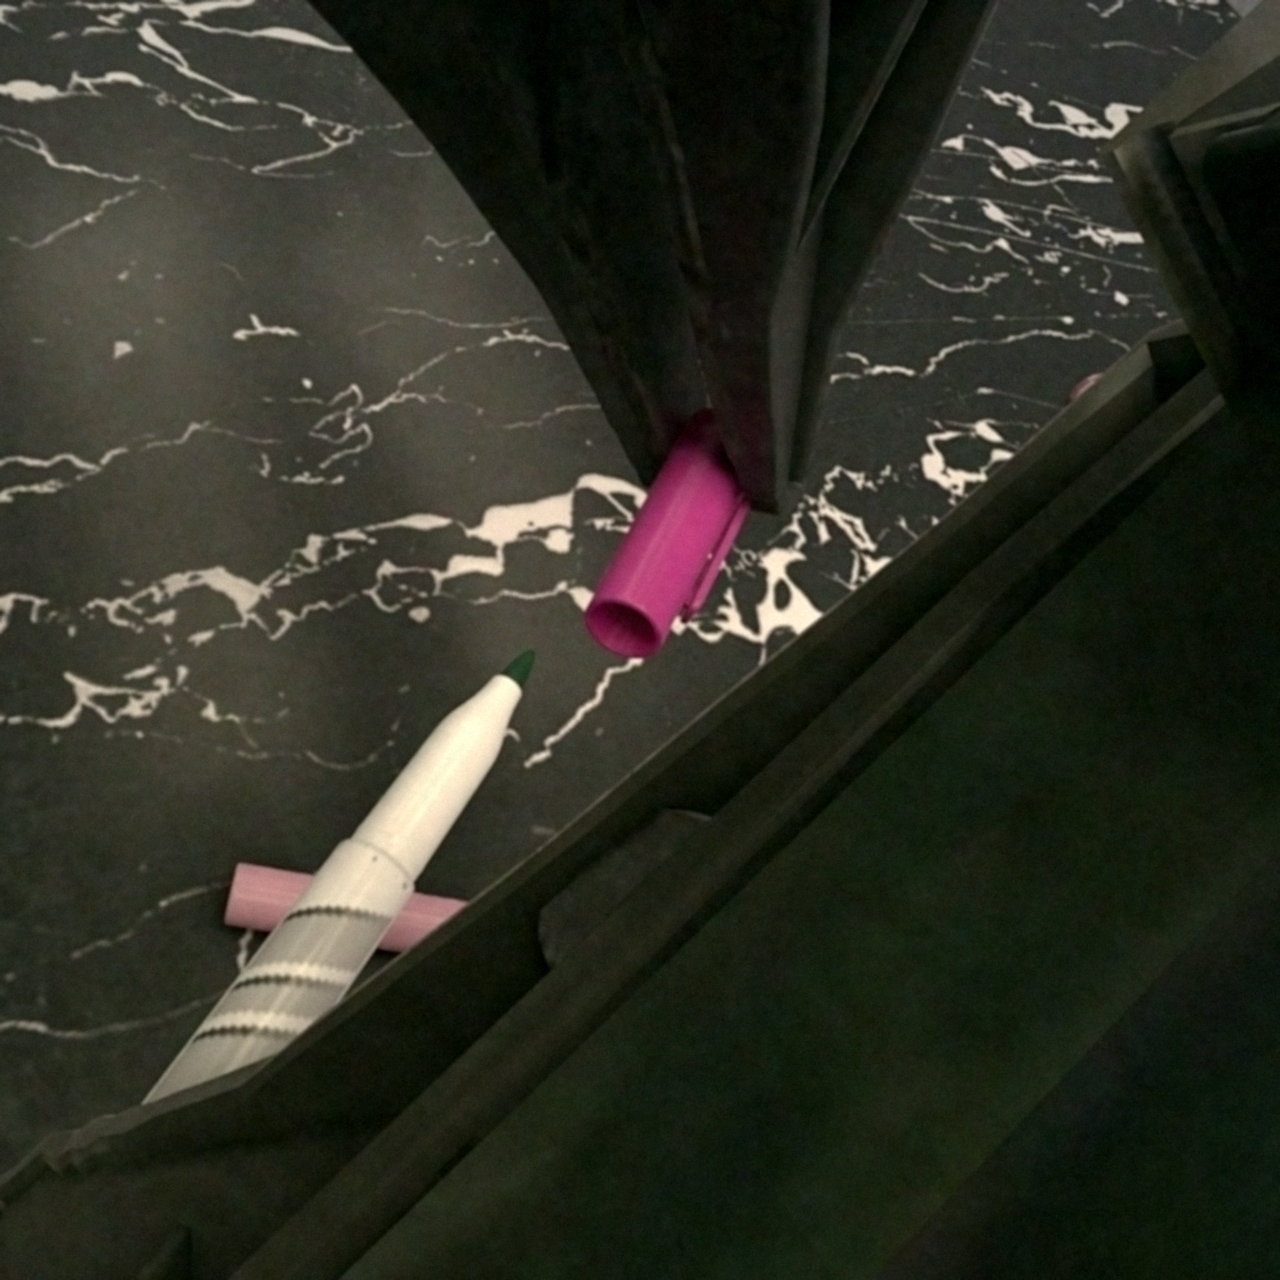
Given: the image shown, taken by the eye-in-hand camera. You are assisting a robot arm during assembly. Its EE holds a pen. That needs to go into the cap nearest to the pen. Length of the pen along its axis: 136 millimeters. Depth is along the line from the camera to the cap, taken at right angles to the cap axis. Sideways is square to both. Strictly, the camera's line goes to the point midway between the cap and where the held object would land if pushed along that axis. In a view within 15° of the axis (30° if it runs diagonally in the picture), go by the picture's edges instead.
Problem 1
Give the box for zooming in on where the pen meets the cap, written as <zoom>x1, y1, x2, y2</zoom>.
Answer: <zoom>360, 560, 710, 910</zoom>
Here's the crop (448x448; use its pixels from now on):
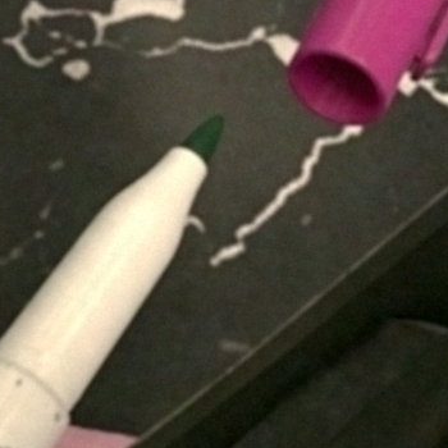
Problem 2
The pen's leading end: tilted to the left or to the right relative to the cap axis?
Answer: right
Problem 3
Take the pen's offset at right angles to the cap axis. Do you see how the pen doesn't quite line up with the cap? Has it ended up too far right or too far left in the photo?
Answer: It's ended up too far left.
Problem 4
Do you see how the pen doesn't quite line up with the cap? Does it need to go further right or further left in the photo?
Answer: It needs to go further right.
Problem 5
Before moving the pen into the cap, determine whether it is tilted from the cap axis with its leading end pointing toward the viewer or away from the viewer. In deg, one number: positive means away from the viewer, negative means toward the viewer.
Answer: -2
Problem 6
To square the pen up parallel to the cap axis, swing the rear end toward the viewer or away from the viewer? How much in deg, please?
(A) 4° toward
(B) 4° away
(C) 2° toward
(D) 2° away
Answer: C
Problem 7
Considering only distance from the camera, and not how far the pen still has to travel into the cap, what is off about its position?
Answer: It is too far from the camera
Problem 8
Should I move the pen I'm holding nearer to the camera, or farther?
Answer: I should move it nearer.
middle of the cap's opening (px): (335, 89)
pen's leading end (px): (222, 115)
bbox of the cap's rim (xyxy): [292, 54, 379, 121]
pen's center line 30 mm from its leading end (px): (59, 341)
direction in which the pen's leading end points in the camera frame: [0.43, -0.67, 0.60]
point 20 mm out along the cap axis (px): (256, 239)
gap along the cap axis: 4.6 mm
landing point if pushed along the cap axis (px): (240, 84)
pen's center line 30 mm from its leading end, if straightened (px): (84, 350)
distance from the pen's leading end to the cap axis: 11.1 mm
